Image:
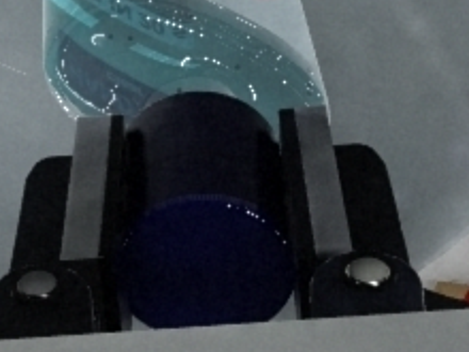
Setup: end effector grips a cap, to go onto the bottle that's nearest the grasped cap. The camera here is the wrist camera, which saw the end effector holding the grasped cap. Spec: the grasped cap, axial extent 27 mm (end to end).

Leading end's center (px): [199, 157]
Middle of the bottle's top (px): [192, 116]
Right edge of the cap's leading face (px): [279, 149]
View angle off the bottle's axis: 39.5 deg
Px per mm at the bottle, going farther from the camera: 5.0
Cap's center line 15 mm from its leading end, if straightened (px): [209, 228]
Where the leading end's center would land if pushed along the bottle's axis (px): [191, 107]
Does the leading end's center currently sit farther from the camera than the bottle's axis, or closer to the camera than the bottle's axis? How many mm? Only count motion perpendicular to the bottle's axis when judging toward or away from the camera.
1.8 mm closer
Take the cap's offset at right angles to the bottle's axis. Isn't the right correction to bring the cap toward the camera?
No
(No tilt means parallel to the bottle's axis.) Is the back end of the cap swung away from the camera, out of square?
No
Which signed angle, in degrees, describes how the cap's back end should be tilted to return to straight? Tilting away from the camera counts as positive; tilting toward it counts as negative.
+6.0°
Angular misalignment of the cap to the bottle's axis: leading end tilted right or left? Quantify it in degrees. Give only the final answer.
3.3 deg right
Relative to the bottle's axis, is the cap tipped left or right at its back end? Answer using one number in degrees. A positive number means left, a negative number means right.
3.3
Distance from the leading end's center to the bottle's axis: 1.8 mm
